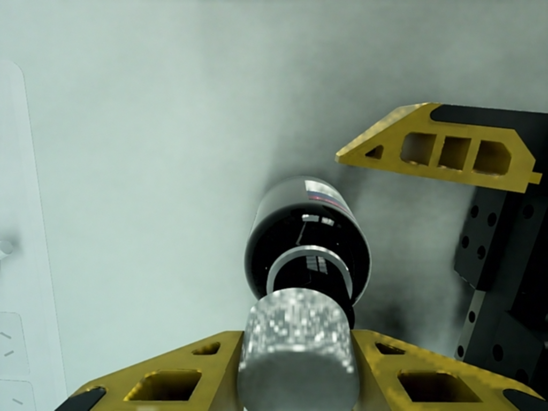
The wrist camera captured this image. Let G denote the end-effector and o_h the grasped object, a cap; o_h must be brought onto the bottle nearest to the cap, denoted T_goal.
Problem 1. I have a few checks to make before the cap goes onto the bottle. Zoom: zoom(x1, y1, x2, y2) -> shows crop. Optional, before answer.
zoom(180, 211, 380, 411)
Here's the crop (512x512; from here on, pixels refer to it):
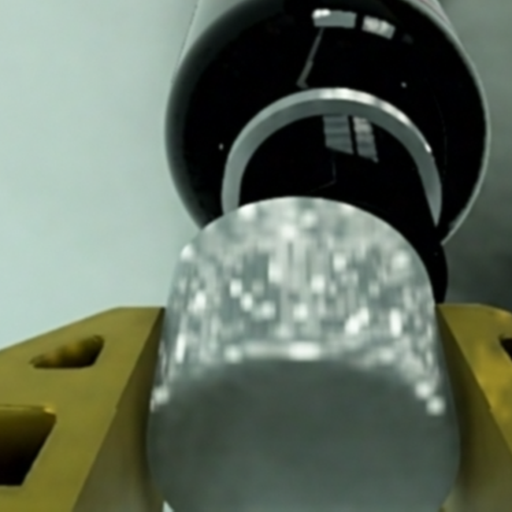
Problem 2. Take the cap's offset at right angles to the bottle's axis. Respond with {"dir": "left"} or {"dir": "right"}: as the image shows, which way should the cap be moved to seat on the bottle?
{"dir": "right"}
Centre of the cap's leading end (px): [298, 303]
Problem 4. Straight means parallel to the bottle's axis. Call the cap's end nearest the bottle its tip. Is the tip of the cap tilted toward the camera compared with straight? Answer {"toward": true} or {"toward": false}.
{"toward": true}
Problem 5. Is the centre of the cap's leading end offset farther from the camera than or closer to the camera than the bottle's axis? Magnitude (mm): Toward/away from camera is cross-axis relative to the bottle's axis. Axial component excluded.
Farther, 0.3 mm
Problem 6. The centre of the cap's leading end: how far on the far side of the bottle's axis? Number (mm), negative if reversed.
+0.3
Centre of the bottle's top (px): [339, 279]
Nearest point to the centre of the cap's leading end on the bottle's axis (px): [341, 299]
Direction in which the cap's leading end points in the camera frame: [0.04, -0.41, 0.91]
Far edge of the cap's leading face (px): [306, 399]
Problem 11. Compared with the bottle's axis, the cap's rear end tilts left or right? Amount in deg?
Left, 1°
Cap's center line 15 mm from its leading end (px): [301, 424]
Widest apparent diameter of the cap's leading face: 263 px
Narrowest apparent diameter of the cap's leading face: 203 px
